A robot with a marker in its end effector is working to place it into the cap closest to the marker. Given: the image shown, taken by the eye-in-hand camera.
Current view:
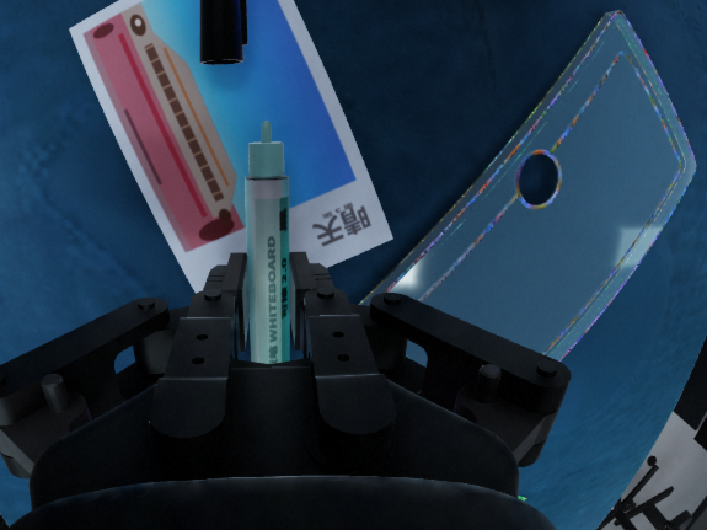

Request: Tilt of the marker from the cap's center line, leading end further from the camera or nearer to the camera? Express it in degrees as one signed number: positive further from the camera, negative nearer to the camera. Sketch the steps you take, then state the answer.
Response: If it were straight, the marker would be seen about 92° from end-on
It's seen about 90° from end-on
Its tail end leans 92 - 90 = 2° nearer to the camera, so its leading end points further from the camera
Final answer: +2
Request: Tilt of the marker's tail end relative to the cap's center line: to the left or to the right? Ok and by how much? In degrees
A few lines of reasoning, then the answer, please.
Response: Leading end at [265, 120]
50 mm back along its center line: [268, 257]
If it were straight, that would be at [270, 255]
The difference has a component of 2.7 px to the left
At about 2.67 px/mm, that's 2.7 / 2.67 = 1.0 mm
Its tail end leans asin(1.0 / 50) = 1° that way, so its leading end points to the right
Final answer: Left, 1°
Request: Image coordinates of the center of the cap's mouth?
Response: [221, 62]
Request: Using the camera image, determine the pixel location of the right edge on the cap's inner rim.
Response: [240, 61]
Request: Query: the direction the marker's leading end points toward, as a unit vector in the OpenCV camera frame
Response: [-0.01, -0.98, -0.18]
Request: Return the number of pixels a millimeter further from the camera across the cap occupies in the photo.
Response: 0.3
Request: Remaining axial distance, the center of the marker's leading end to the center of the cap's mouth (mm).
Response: 22.1 mm
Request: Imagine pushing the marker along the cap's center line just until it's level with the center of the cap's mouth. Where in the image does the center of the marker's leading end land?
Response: [263, 58]
